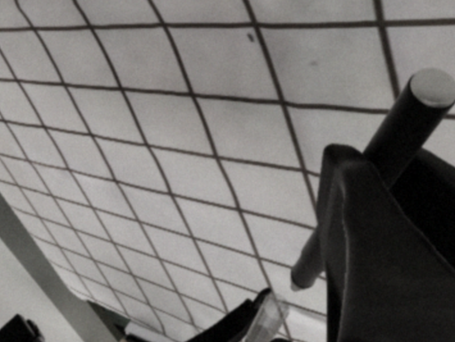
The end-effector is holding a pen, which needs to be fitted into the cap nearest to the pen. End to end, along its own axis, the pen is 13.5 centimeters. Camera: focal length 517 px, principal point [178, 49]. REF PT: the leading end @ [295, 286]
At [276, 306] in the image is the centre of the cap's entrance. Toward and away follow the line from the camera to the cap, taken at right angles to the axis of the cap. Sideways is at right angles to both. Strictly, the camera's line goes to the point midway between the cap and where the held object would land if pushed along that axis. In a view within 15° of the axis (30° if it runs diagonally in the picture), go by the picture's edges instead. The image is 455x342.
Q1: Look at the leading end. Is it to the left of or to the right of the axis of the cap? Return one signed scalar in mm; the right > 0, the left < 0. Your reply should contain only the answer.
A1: 2.2
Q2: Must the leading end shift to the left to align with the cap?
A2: Yes
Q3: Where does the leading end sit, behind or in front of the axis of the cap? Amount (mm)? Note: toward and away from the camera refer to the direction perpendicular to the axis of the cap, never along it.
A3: 9.9 mm behind
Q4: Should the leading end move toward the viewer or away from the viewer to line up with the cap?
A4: Toward
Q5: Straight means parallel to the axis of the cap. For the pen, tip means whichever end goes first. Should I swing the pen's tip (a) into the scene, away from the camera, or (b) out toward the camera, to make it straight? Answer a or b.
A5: b
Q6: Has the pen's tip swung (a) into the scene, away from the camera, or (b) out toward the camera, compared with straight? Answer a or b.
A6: a
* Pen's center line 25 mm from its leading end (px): [308, 267]
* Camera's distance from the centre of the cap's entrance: 21.3 cm
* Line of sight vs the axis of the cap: 24.1 degrees
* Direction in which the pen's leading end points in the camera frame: [0.00, 0.62, 0.79]
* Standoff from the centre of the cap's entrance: 1.4 mm
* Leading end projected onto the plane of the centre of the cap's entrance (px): [294, 288]
